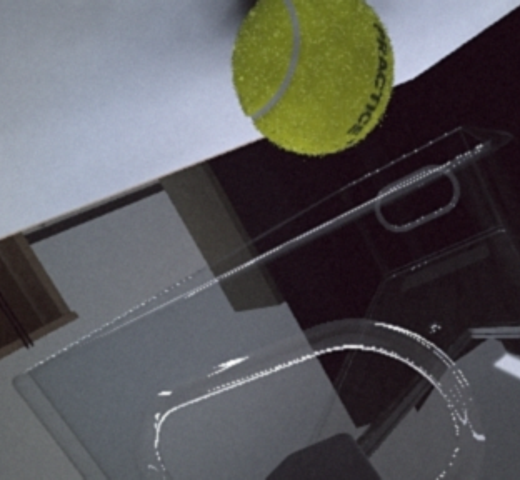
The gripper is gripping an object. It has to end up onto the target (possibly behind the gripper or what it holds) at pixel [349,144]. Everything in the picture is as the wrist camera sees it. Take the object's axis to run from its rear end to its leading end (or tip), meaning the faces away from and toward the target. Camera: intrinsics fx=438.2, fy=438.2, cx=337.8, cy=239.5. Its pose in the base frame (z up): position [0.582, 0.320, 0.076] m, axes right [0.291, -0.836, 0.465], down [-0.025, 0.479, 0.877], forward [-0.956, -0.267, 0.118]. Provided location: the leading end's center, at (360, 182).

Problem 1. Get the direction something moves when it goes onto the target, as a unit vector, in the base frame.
[0.00, 0.00, -1.00]
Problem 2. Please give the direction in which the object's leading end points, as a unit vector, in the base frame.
[-0.01, -0.01, -1.00]
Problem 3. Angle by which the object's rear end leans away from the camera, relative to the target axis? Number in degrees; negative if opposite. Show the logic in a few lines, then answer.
If it were straight, the object would be seen about 92° from end-on
It's seen about 91° from end-on
Its rear end leans 92 - 91 = 1° toward the camera, so its leading end points away from the camera
Final answer: -1
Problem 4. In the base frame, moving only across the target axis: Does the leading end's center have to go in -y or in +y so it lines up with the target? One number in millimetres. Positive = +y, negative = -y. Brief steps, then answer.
Move right ≈ 3.3 mm, along [0.38, -0.93, 0.00]
Move away from the camera ≈ 5.3 mm, along [-0.93, -0.38, 0.00]
y: 3.3 × -0.93 + 5.3 × -0.38 = -5.1 mm
Final answer: -5.1
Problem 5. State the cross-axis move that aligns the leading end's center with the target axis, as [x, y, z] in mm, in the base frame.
[-3.6, -5.1, 0.0]
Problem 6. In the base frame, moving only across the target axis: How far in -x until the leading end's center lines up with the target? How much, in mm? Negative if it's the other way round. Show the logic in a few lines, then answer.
Move right ≈ 3.3 mm, along [0.38, -0.93, 0.00]
Move away from the camera ≈ 5.3 mm, along [-0.93, -0.38, 0.00]
x: 3.3 × 0.38 + 5.3 × -0.93 = -3.7 mm
Final answer: 3.7
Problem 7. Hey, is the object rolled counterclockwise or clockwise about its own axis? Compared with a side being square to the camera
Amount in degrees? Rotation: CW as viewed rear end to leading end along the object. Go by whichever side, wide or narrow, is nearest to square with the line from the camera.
13° counterclockwise
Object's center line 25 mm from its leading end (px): (387, 235)
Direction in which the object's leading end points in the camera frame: [-0.46, -0.88, -0.11]
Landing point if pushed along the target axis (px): (341, 147)
